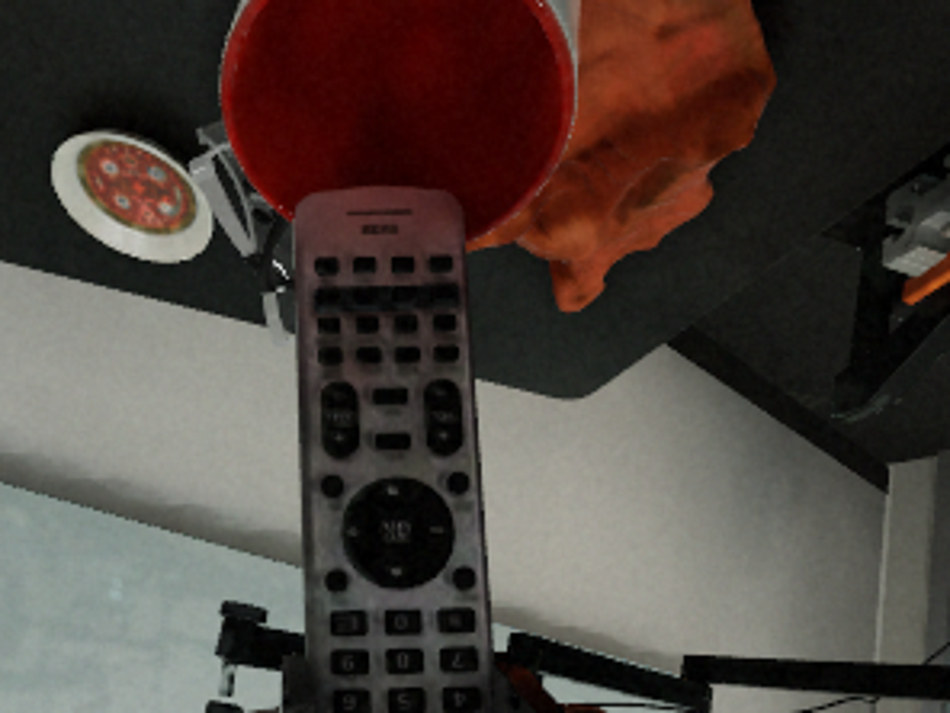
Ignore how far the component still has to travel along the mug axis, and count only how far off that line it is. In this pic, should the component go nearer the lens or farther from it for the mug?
Nearer
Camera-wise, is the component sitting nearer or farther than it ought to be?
farther
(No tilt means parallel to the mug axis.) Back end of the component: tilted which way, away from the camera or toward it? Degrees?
Toward the camera, 2°
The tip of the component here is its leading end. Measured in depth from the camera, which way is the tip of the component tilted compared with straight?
Away from the camera
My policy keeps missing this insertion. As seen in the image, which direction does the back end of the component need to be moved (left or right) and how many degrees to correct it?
Left, 12 degrees
